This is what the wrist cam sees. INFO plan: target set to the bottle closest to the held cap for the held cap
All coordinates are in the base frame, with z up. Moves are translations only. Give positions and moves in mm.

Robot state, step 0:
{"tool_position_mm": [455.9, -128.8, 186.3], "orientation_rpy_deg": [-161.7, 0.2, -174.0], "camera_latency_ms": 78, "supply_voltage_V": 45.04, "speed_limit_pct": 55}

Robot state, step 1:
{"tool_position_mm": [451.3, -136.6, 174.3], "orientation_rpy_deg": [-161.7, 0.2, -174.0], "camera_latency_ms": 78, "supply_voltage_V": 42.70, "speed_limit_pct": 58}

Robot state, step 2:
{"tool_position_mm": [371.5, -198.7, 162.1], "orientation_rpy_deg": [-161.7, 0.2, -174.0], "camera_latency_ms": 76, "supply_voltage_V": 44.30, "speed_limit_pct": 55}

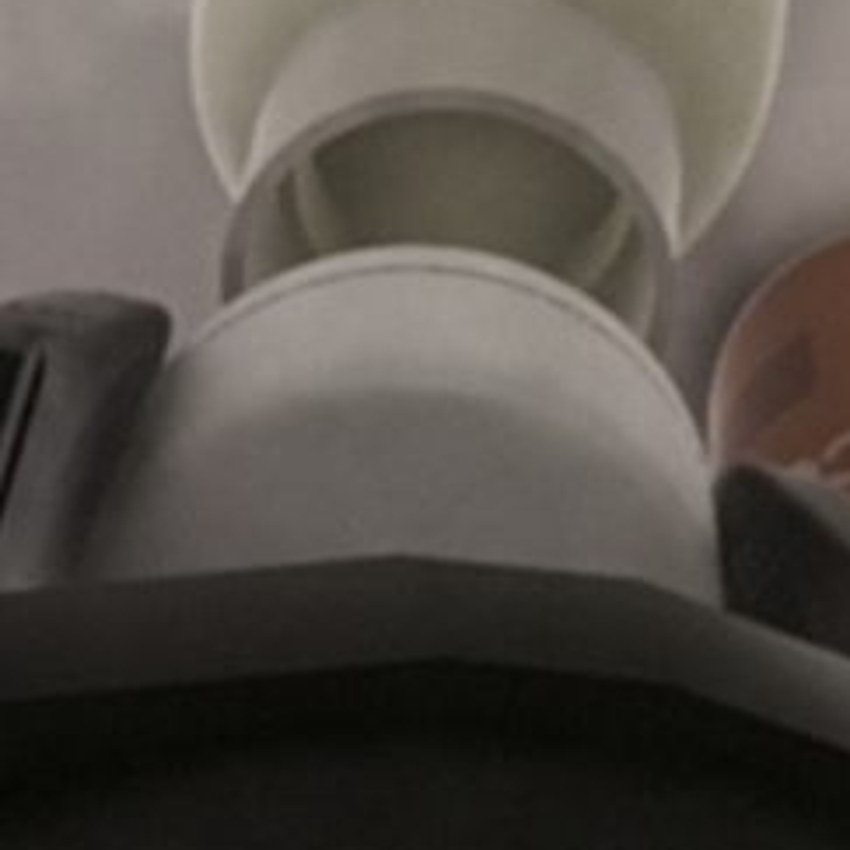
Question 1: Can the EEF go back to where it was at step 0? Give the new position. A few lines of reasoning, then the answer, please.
Now at [371.5, -198.7, 162.1]
Move by [84.4, 69.9, 24.2]
x: 371.5 + 84.4 = 455.9
y: -198.7 + 69.9 = -128.8
z: 162.1 + 24.2 = 186.3
Final answer: [455.9, -128.8, 186.3]

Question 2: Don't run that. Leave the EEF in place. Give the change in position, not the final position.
[0.0, 0.0, 0.0]

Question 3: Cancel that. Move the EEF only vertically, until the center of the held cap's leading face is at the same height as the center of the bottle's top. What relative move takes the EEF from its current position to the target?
[0.0, 0.0, -21.7]

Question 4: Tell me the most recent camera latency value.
76 ms
